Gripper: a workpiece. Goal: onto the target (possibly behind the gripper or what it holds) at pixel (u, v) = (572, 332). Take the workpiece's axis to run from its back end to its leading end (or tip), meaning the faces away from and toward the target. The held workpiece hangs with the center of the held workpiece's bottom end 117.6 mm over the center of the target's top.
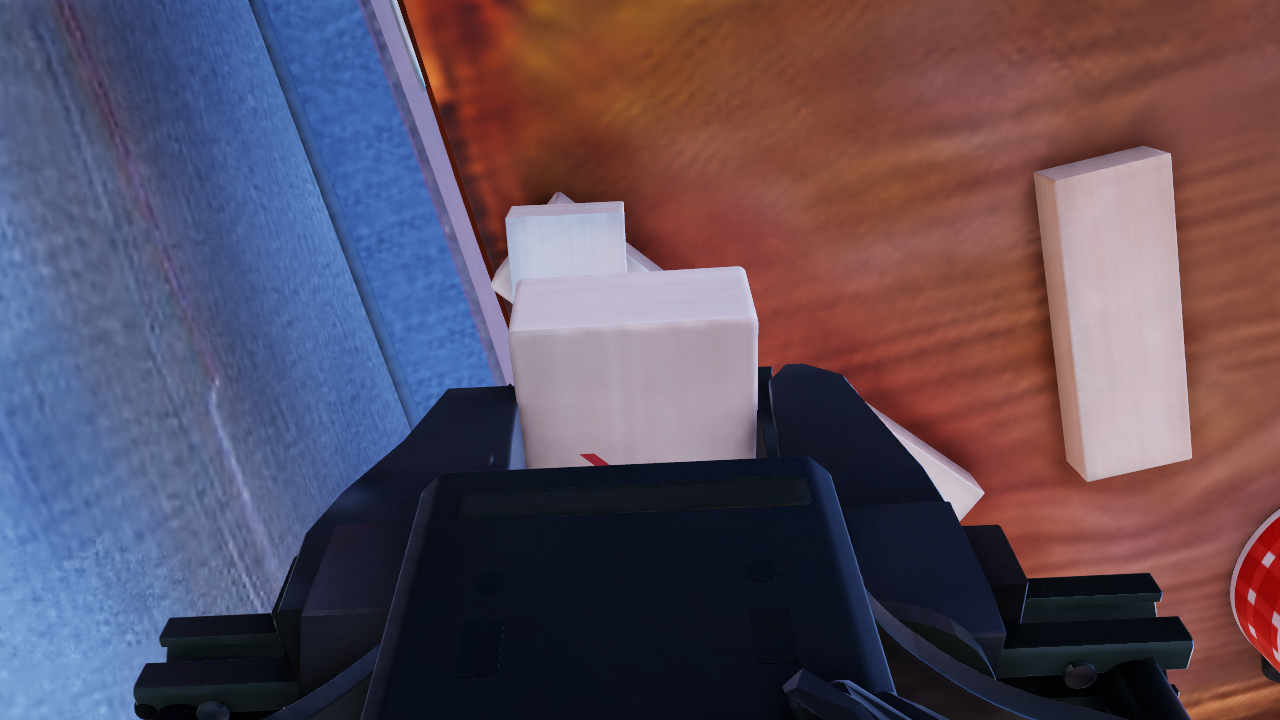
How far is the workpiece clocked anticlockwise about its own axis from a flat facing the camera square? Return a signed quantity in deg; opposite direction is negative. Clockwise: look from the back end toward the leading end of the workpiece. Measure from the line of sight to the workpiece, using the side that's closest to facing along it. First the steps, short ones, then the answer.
Across its leading end, its midline runs from (540, 467) to (745, 455)
Square to the camera, that would run from (540, 466) to (745, 457)
So it's rolled about 1° anticlockwise
So: 1

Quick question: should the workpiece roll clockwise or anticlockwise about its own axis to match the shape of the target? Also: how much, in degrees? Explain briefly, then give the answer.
Across its leading end, its midline runs from (540, 467) to (745, 455)
Matched to the target, that would run from (540, 466) to (745, 457)
So it's rolled about 1° anticlockwise
So: 1 deg clockwise

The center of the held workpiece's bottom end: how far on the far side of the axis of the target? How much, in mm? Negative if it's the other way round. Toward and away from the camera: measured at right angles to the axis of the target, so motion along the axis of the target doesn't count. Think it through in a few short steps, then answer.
Leading end at (642, 461), target at (572, 332)
Gap along the axis ≈ 117.6 mm
Pushed straight on, it lands at (631, 263)
Its miss has a component of 71.8 px nearer to the camera
Scale that way ≈ 3.81 px/mm
Offset = 71.8 / 3.81 = 18.8 mm
So: -18.8

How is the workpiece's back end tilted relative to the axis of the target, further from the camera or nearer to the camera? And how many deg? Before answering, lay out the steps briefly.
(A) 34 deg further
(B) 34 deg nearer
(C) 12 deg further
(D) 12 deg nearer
Leading end at (642, 461)
10 mm back along its center line: (644, 505)
If it were straight, that would be at (644, 493)
The difference has a component of 13.2 px further from the camera
At about 6.71 px/mm, that's 13.2 / 6.71 = 2.0 mm
Its back end leans asin(2.0 / 10) = 12° that way, so its leading end points nearer to the camera
So: C

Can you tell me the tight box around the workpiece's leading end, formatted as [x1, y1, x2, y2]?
[515, 264, 745, 622]

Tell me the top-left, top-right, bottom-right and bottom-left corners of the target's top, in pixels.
(503, 216), (624, 211), (635, 439), (523, 444)

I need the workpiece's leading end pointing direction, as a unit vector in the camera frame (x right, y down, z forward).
[-0.02, -0.51, 0.86]
